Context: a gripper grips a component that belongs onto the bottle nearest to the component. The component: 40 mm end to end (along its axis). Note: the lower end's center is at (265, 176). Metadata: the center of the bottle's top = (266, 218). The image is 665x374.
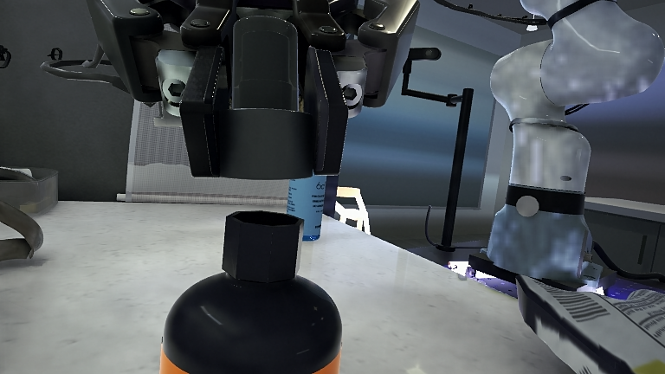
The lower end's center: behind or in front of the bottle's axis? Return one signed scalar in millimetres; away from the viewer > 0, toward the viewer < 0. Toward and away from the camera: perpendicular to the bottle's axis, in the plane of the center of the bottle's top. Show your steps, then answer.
Lower end at (265, 176), bottle at (266, 218)
Gap along the axis ≈ 10.7 mm
Pushed straight on, it lands at (262, 214)
Its miss has a component of 3.3 px away from the viewer
Scale that way ≈ 0.72 px/mm
Offset = 3.3 / 0.72 = 4.6 mm
Answer: 4.6
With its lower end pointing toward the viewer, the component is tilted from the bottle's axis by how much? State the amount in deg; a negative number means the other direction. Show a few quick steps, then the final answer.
Lower end at (265, 176)
30 mm back along its center line: (266, 65)
If it were straight, that would be at (276, 65)
The difference has a component of 0.5 px away from the viewer
At about 0.78 px/mm, that's 0.5 / 0.78 = 0.6 mm
Its back end leans asin(0.6 / 30) = 1° that way, so its lower end points toward the viewer
Answer: 1
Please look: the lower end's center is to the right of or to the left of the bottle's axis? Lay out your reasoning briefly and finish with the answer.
Lower end at (265, 176), bottle at (266, 218)
Gap along the axis ≈ 10.7 mm
Pushed straight on, it lands at (262, 214)
Its miss has a component of 3.9 px to the left
Scale that way ≈ 3.72 px/mm
Offset = 3.9 / 3.72 = 1.0 mm
Answer: Left
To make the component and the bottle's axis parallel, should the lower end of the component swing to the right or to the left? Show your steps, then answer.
Lower end at (265, 176)
30 mm back along its center line: (266, 65)
If it were straight, that would be at (276, 65)
The difference has a component of 10.0 px to the left
At about 3.81 px/mm, that's 10.0 / 3.81 = 2.6 mm
Its back end leans asin(2.6 / 30) = 5° that way, so its lower end points to the right
Answer: Left
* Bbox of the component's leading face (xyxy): [216, 173, 312, 180]
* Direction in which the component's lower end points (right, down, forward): [-0.02, 1.00, 0.10]
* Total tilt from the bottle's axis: 5°
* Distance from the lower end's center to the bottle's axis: 4.6 mm
